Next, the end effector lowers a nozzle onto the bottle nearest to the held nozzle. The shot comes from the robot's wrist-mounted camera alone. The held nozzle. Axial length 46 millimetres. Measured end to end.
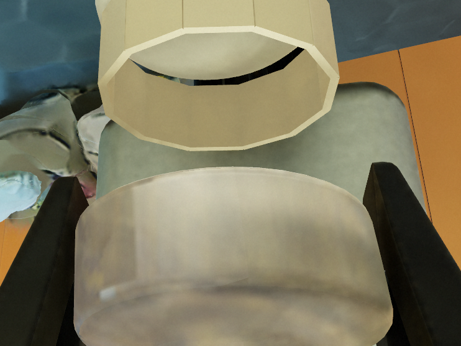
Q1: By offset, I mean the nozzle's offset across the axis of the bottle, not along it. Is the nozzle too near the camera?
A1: No

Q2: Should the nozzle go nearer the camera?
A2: Yes
